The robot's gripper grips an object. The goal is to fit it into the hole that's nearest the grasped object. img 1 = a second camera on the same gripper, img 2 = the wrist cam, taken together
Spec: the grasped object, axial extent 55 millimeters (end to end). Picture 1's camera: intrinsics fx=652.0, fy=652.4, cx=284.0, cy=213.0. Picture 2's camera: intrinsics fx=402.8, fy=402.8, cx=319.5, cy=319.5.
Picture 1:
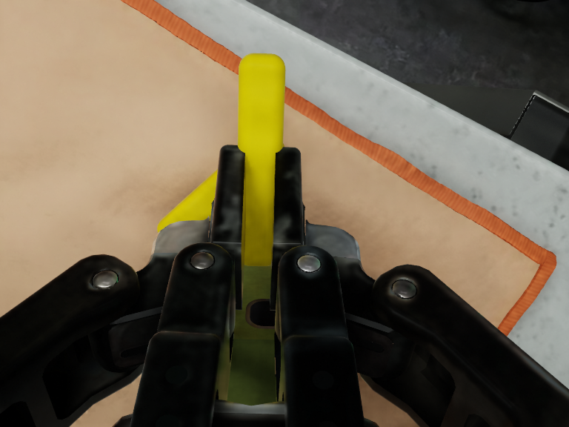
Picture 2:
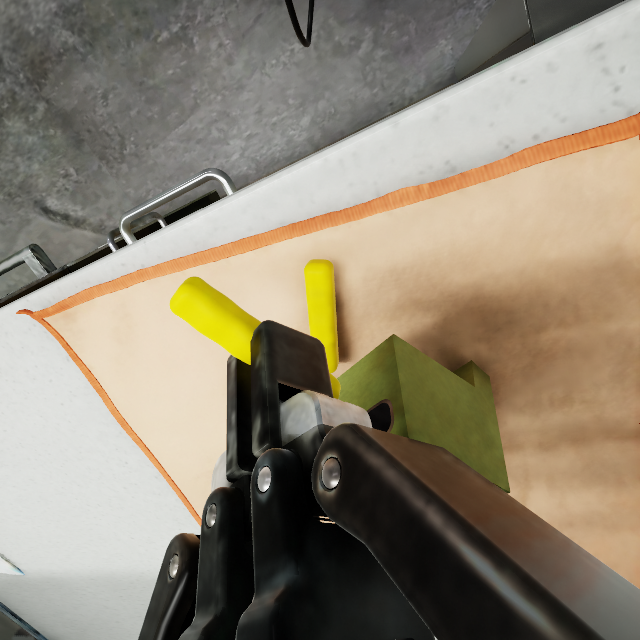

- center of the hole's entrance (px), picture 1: (271,313)
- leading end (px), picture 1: (257,263)
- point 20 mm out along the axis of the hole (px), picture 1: (274,251)
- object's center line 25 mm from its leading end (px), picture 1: (259,173)
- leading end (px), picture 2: (332,400)
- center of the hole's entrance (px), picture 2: (376,422)
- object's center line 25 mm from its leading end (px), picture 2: (266,353)
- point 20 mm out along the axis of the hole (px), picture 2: (324,395)
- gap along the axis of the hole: 13.6 mm
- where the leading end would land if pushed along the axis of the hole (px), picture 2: (365,417)
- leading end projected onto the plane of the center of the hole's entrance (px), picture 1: (256,303)
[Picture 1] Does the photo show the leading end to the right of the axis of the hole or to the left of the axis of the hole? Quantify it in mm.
left, 4.3 mm
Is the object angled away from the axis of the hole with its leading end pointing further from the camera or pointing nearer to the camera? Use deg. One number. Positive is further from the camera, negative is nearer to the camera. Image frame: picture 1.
-10
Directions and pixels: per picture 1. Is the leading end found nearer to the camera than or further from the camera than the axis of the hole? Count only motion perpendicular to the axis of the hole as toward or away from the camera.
further
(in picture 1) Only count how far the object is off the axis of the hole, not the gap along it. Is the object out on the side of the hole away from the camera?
Yes
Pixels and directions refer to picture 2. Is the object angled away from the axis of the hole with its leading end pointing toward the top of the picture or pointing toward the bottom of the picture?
down
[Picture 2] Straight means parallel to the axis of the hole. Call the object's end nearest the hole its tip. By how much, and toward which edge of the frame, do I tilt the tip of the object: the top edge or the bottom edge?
7° toward the top edge
